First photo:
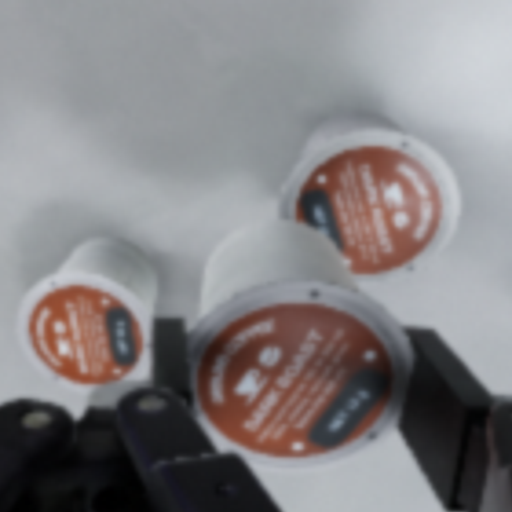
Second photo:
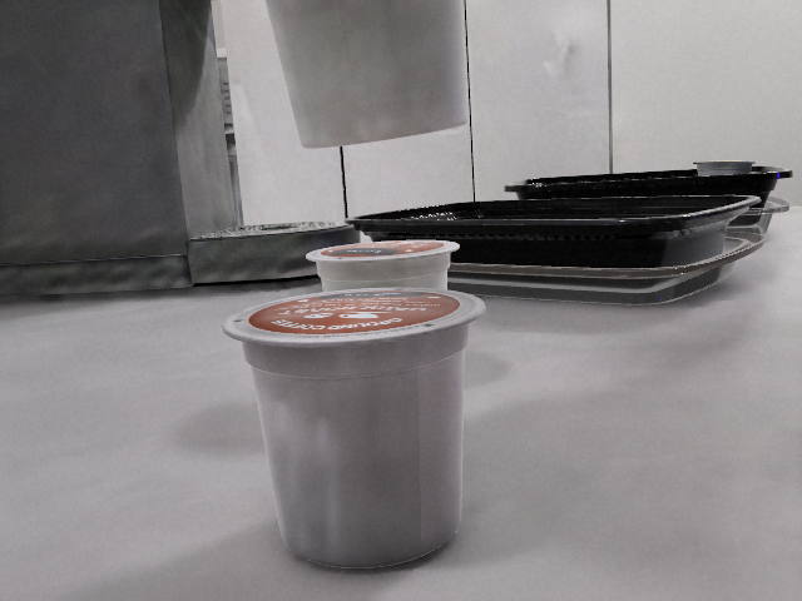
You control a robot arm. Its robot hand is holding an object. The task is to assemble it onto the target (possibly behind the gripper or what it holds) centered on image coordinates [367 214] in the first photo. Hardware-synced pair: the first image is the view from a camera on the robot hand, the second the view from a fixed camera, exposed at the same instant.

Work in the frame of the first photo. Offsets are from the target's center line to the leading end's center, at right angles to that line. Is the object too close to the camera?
No.
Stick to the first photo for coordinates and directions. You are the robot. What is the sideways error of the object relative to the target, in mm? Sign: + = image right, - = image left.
-26.4 mm
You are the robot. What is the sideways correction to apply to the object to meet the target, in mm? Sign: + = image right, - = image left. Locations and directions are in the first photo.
+26.4 mm
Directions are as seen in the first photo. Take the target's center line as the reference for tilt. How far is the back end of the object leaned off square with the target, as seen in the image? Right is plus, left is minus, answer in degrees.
6°
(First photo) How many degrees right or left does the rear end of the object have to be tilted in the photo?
6° left.
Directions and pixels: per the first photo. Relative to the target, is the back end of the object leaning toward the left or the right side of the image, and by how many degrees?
Toward the right side, 6 degrees
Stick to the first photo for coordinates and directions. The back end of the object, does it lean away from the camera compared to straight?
Yes
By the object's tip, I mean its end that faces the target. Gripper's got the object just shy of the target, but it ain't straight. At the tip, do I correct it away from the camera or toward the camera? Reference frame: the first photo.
Away
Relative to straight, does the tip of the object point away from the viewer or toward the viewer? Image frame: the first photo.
toward
